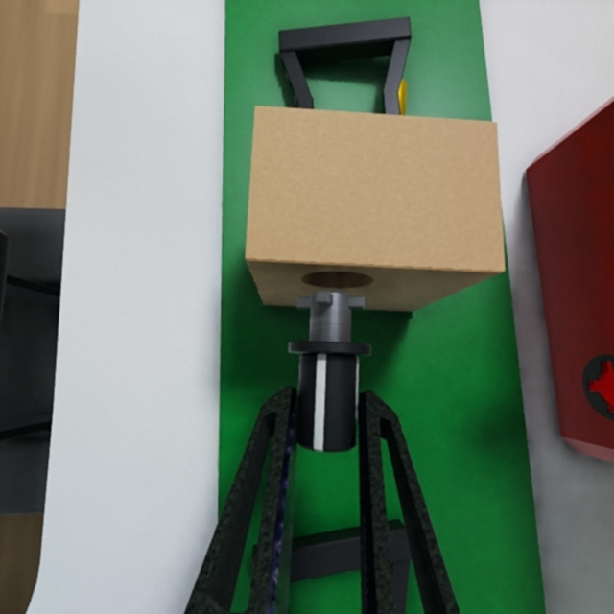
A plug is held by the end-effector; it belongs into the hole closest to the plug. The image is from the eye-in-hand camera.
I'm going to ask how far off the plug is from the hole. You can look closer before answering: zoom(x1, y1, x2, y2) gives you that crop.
zoom(190, 160, 510, 480)
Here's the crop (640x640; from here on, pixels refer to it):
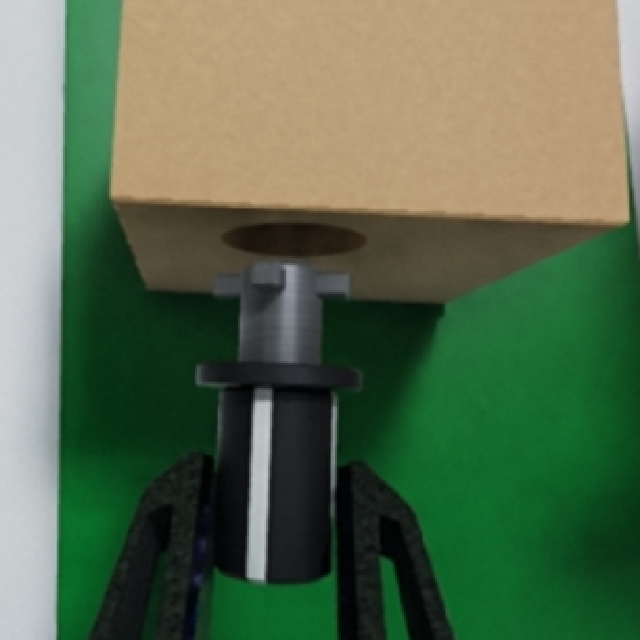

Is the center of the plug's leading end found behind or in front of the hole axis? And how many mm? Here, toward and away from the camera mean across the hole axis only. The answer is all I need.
13.3 mm in front

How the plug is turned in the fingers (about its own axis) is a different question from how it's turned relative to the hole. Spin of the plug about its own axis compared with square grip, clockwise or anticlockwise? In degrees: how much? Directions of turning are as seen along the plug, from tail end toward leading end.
33 degrees clockwise

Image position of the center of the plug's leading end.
[282, 266]

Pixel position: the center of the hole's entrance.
[293, 241]

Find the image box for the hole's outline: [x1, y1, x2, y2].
[221, 222, 367, 256]

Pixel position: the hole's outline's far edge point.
[292, 256]

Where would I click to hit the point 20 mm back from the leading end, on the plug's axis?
[277, 400]

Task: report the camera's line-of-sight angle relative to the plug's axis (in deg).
79

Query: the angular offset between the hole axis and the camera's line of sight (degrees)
77

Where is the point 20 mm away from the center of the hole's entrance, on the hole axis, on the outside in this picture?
[290, 359]

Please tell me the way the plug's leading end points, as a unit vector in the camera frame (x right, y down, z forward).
[0.04, -0.99, 0.15]

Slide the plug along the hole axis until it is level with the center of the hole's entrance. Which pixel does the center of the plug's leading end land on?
[283, 220]

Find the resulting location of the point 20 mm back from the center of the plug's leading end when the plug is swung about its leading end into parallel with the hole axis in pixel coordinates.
[279, 400]

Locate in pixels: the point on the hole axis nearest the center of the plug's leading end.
[292, 282]

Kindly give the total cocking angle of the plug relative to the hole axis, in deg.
1
